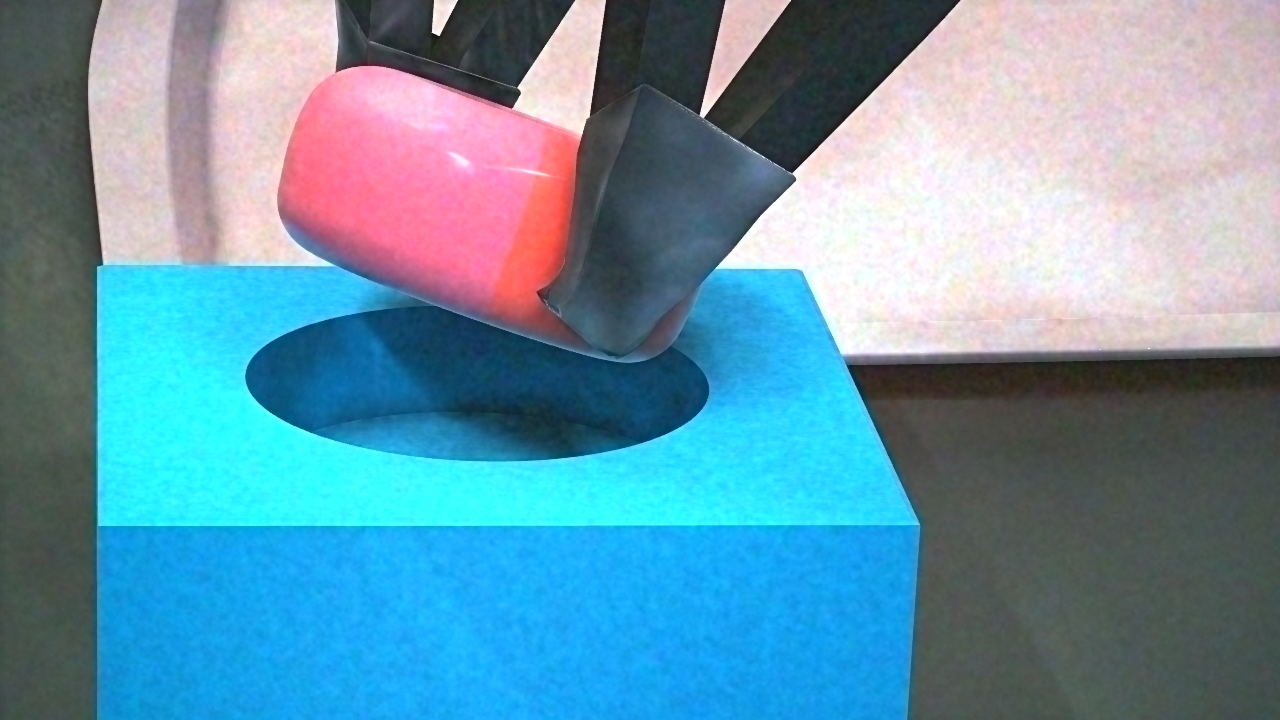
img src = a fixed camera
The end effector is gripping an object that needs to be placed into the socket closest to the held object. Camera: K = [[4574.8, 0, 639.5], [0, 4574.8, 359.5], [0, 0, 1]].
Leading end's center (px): (463, 305)
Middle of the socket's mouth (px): (477, 379)
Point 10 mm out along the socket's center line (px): (480, 309)
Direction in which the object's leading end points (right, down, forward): [-0.34, 0.94, 0.06]
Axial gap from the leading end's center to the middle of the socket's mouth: 9.7 mm
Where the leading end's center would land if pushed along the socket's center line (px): (461, 373)

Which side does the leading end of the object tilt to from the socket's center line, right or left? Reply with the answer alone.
Left

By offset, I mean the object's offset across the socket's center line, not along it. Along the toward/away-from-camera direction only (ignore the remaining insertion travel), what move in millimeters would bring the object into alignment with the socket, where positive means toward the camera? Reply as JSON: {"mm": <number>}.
{"mm": 2.3}

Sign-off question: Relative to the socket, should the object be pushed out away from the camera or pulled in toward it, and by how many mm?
In toward the camera, 2.3 mm

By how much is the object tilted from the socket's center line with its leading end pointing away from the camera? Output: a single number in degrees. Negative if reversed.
-15
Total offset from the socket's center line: 3.2 mm
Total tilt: 23°
